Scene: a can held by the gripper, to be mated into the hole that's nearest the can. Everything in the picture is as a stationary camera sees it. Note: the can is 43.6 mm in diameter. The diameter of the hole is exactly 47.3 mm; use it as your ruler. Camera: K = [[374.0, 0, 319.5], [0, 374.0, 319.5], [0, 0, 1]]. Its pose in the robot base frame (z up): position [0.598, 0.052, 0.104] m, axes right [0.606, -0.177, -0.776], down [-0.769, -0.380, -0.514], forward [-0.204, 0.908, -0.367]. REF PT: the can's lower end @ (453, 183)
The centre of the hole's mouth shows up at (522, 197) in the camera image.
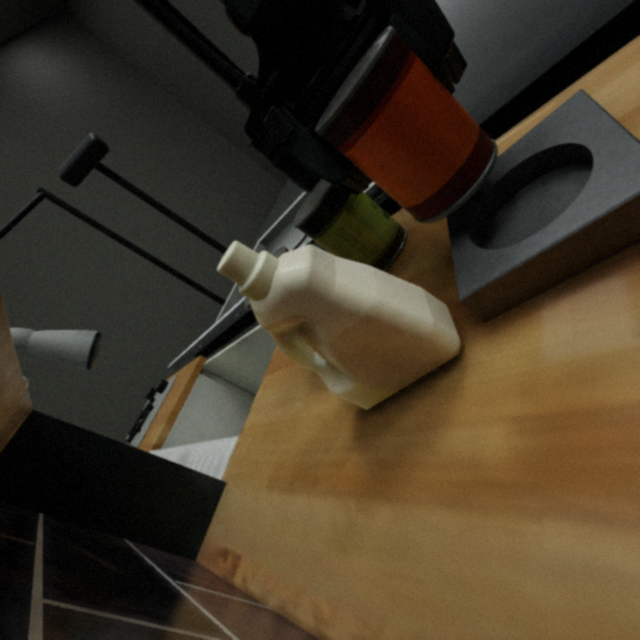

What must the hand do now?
Move the can 14 mm right and 27 mm towards the camera. Then push it straight in.
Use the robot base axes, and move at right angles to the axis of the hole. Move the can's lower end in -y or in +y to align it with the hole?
-y
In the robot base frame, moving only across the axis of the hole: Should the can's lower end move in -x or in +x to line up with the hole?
+x
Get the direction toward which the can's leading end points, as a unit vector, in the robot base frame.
[0.01, 0.00, -1.00]
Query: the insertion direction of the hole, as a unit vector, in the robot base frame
[0.00, 0.00, -1.00]
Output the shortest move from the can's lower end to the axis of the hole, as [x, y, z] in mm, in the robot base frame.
[4.9, -30.1, 0.0]
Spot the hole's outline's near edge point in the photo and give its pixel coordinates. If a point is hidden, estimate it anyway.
(551, 222)
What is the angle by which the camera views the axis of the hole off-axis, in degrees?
58 degrees
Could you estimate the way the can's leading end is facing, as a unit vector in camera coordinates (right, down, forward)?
[0.78, 0.51, 0.37]
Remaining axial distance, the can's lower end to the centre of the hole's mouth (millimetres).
12 mm
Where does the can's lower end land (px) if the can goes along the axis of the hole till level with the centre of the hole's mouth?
(470, 200)
